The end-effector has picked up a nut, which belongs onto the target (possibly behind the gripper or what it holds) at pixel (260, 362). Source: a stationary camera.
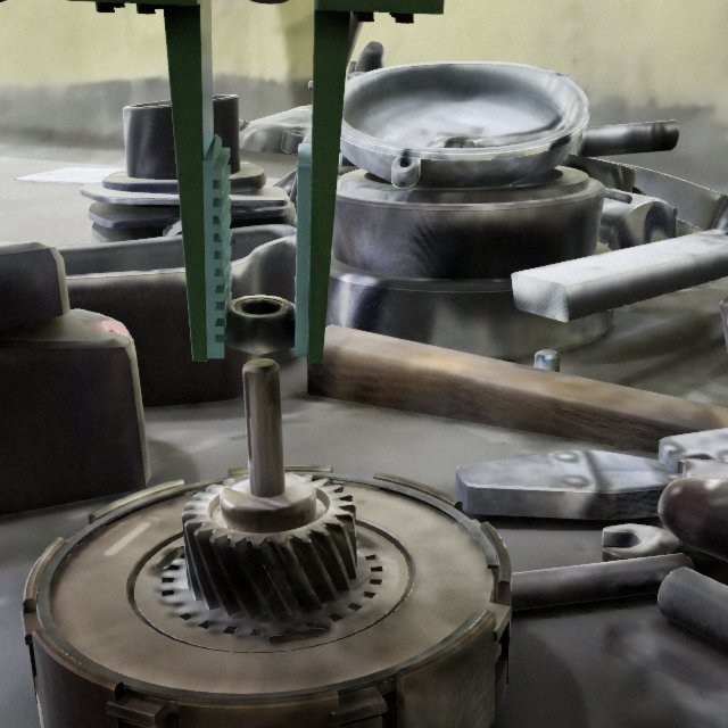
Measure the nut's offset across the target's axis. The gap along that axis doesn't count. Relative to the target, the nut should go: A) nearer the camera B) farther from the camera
B
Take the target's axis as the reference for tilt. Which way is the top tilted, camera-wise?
Toward the camera.
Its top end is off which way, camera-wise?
Toward the camera.
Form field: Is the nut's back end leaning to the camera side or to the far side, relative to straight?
The back end leans 7° to the camera side.
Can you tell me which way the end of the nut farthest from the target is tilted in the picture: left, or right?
Right
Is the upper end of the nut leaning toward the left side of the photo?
No
